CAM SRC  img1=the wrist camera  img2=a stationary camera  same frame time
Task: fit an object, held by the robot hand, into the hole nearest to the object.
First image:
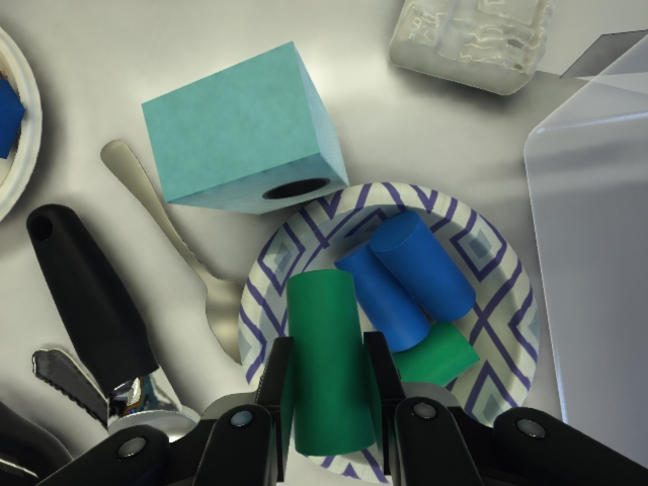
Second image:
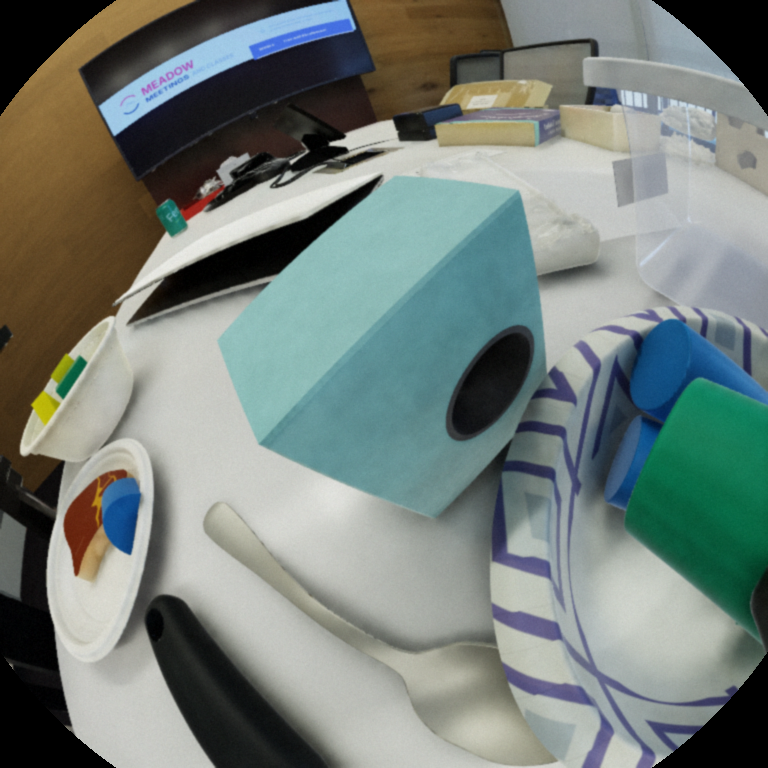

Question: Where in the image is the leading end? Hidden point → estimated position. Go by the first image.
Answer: [319, 279]
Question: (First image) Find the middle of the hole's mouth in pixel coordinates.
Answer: [296, 189]
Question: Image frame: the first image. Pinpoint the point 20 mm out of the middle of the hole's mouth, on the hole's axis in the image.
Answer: [306, 230]
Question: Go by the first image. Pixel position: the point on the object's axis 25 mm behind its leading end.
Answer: [325, 341]
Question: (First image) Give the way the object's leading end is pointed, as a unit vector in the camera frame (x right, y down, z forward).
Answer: [-0.11, -0.92, 0.38]
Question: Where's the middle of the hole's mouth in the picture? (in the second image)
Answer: [494, 386]
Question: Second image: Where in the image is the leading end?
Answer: [670, 458]
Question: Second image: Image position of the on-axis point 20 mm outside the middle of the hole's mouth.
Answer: [559, 433]
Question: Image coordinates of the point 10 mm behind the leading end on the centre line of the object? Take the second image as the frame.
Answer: [716, 485]
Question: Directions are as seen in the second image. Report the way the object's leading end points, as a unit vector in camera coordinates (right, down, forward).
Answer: [-0.32, -0.31, 0.90]
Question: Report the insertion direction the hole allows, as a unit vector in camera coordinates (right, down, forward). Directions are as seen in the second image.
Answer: [-0.56, -0.51, 0.65]
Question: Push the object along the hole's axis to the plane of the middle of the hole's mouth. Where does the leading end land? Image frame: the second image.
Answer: [494, 339]
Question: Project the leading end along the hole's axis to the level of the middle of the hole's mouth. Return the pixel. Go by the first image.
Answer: [294, 181]
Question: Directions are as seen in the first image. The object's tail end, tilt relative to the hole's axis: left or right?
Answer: left
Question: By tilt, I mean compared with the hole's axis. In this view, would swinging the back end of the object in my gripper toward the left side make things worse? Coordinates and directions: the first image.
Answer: Yes
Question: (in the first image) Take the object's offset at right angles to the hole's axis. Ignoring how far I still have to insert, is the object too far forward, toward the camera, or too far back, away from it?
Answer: It's too far forward.
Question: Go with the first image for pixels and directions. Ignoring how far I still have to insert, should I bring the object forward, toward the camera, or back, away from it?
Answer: I should bring it back.
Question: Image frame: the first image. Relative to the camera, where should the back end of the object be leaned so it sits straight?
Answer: Away from the camera
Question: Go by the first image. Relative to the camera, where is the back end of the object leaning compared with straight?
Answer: Toward the camera
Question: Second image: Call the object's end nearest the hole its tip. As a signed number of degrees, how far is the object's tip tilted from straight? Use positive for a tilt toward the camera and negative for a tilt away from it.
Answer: -22°
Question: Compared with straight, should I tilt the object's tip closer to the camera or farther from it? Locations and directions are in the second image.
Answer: Closer to the camera.
